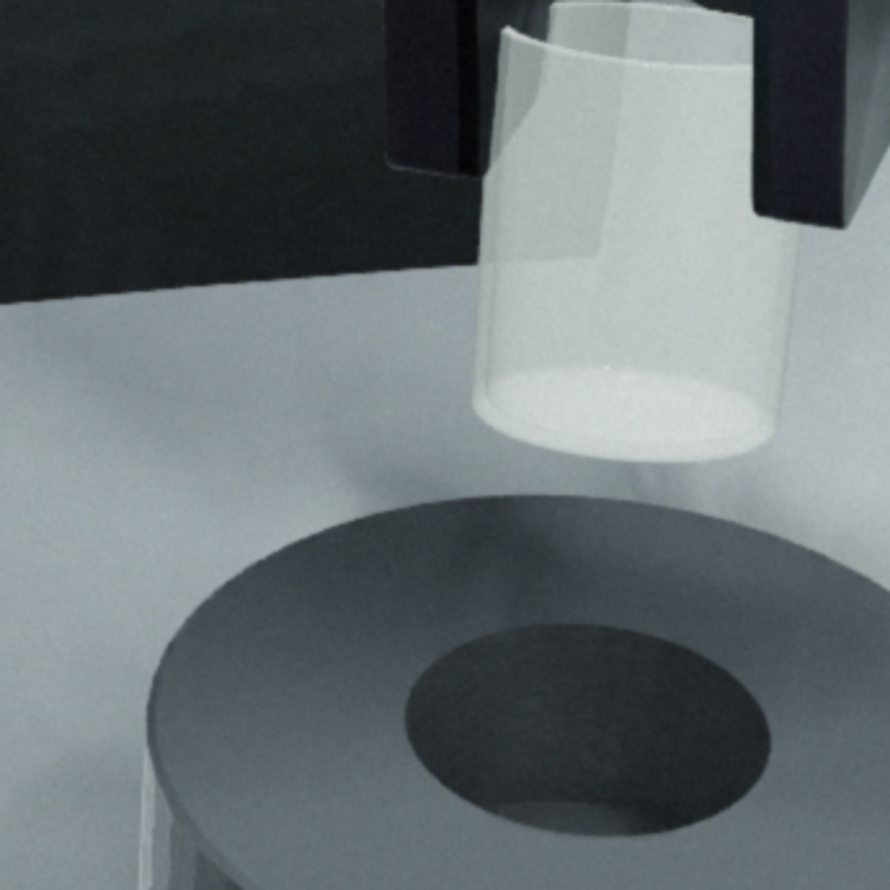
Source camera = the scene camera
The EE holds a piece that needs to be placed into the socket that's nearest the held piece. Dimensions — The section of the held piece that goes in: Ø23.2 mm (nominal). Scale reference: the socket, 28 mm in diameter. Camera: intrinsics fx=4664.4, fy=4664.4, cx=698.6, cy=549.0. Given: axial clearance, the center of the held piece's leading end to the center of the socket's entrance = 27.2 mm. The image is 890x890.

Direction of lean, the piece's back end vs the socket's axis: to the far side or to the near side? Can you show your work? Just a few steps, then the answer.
If it were straight, the piece would be seen about 59° from end-on
It's seen about 75° from end-on
Its back end leans 75 - 59 = 16° to the far side, so its bottom points to the near side
So: far side
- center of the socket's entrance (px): x=588, y=726
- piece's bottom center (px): x=623, y=422
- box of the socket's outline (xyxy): [404, 624, 770, 836]
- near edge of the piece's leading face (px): x=618, y=464
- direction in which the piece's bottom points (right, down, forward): [-0.09, 0.95, 0.29]
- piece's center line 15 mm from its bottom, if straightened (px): x=642, y=243
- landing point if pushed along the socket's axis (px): x=591, y=726
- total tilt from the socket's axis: 16 deg
